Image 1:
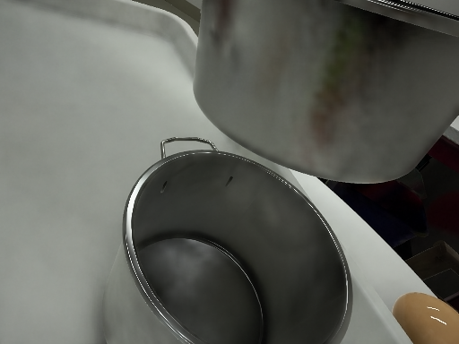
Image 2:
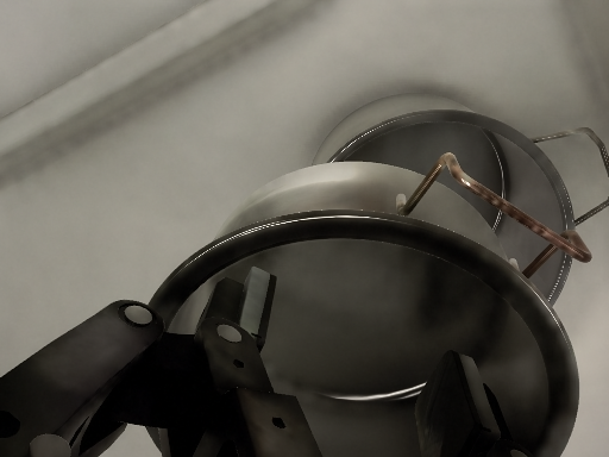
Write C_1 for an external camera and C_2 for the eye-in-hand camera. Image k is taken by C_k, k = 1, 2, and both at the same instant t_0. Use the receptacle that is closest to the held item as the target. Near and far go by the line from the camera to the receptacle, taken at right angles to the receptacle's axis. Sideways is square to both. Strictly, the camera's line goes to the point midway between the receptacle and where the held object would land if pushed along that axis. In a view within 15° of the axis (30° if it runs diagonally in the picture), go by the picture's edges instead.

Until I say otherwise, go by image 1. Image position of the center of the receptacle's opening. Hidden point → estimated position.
(249, 234)
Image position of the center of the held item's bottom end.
(300, 117)
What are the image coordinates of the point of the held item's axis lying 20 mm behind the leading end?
(321, 67)
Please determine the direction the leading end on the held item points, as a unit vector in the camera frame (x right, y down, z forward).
[-0.23, 0.78, 0.57]
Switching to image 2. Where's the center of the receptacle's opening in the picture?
(433, 251)
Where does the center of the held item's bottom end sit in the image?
(355, 293)
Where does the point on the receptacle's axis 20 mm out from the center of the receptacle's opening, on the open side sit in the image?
(444, 274)
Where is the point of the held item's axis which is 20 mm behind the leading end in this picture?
(352, 337)
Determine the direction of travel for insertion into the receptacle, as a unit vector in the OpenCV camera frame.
[0.01, -0.32, 0.95]
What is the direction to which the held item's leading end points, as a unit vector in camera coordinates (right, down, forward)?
[0.11, -0.50, 0.86]
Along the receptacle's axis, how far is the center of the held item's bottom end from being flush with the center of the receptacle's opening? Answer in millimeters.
40.3 mm
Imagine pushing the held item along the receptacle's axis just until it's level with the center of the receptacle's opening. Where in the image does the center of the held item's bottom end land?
(348, 244)
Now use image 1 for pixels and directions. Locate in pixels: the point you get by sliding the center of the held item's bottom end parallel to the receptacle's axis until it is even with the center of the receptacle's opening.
(252, 184)
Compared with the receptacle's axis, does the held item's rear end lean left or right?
left
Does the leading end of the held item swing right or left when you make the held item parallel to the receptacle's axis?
left
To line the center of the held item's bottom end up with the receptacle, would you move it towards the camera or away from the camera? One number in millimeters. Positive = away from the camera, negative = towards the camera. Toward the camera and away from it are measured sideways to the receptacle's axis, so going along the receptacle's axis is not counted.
-27.0
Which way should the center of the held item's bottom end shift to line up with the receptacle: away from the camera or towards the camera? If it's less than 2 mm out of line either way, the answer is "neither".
towards
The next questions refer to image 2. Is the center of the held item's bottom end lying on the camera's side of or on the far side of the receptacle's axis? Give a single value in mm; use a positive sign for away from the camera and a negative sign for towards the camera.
-11.7
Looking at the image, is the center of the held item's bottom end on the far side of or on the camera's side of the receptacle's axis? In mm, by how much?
11.7 mm to the camera's side
